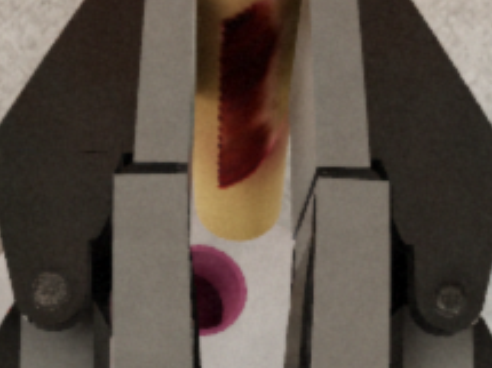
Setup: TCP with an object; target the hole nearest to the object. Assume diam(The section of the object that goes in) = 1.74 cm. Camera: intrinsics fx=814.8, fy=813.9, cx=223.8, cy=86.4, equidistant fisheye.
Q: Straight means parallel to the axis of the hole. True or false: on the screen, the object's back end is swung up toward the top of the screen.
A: True
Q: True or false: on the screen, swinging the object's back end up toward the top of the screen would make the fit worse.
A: True
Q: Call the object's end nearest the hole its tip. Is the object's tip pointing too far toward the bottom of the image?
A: Yes
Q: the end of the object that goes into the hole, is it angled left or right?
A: right
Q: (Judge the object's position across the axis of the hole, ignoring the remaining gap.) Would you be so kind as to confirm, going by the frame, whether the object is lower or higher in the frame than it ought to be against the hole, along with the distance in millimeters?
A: Higher, 8.0 mm
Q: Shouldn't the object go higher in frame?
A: No
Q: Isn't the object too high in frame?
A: Yes
